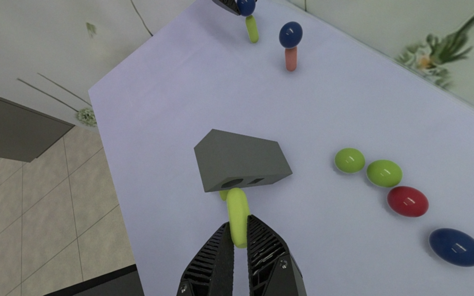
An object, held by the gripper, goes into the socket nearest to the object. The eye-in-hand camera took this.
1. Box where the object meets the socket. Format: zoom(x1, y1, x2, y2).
zoom(200, 150, 300, 250)
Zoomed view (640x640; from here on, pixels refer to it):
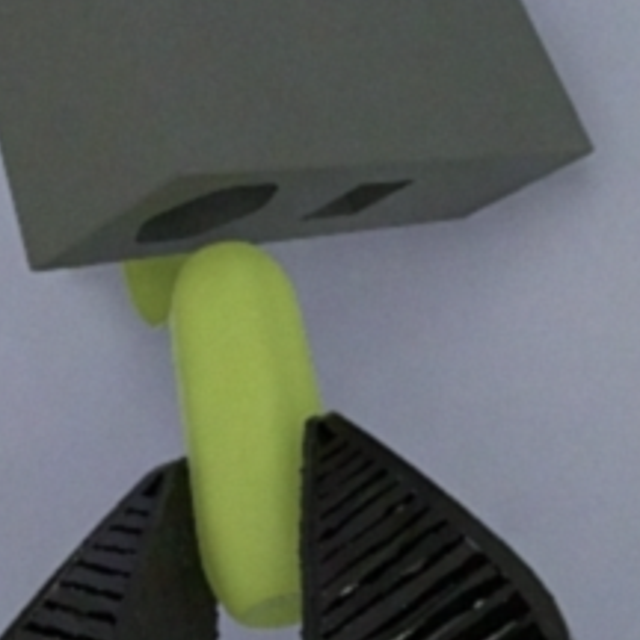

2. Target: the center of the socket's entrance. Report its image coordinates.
(206, 214)

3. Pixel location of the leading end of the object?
(223, 263)

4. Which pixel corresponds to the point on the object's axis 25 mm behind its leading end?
(250, 409)

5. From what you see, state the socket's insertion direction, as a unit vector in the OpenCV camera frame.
[-0.32, -0.86, 0.41]

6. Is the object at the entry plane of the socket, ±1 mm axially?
no

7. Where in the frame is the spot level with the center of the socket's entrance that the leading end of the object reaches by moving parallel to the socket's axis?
(207, 214)

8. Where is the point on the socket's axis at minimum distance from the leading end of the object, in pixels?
(222, 263)

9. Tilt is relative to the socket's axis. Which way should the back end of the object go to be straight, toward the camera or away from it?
Away from the camera, by 21.9°.

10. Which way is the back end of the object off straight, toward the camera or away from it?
Toward the camera, by 21.9°.

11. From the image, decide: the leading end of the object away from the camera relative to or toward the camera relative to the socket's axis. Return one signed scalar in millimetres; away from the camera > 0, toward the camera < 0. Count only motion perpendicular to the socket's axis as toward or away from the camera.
0.1
